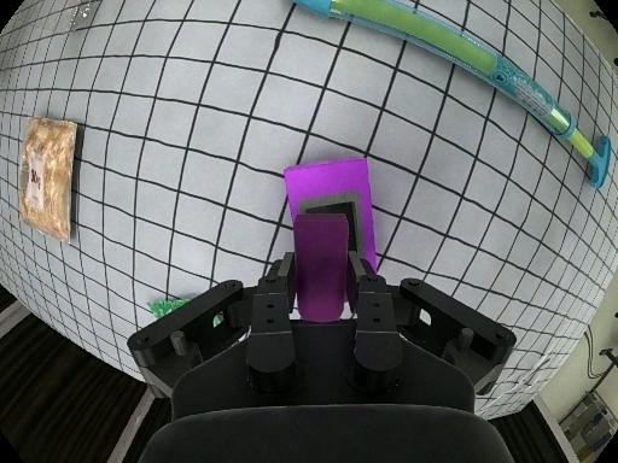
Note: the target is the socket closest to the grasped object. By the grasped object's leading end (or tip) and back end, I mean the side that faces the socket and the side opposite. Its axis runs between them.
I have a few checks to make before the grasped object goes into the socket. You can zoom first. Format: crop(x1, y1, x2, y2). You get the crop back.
crop(220, 150, 390, 320)
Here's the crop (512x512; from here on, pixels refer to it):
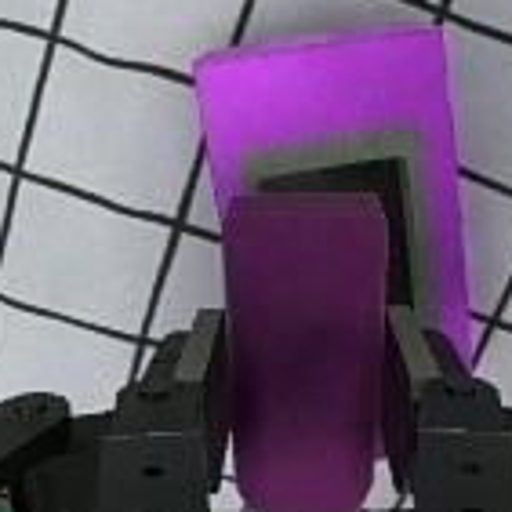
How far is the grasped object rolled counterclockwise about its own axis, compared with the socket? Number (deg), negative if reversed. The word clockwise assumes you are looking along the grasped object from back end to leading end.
-8.2
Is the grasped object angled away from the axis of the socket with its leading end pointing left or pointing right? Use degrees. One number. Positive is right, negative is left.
0.6
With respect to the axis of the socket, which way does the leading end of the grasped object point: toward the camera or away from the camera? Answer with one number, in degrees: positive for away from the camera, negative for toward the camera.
-0.9
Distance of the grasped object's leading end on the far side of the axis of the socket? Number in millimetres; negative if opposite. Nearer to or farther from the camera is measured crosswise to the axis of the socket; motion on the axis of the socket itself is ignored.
1.5
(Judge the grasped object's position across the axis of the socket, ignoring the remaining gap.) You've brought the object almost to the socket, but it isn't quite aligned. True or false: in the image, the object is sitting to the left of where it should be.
True
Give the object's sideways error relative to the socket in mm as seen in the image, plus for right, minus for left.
-11.0 mm
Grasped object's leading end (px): (302, 328)
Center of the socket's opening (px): (349, 304)
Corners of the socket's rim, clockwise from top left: (254, 177), (406, 155), (430, 413), (298, 432)
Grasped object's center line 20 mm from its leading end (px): (303, 372)
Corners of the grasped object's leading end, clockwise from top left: (227, 192), (377, 191), (367, 444), (237, 444)
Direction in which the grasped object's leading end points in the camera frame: [0.03, -0.34, 0.94]
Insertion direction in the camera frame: [0.02, -0.32, 0.95]
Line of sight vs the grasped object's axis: 25.9 degrees
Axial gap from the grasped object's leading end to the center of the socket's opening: 6.9 mm
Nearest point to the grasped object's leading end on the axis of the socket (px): (351, 316)
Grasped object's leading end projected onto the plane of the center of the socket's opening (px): (302, 315)
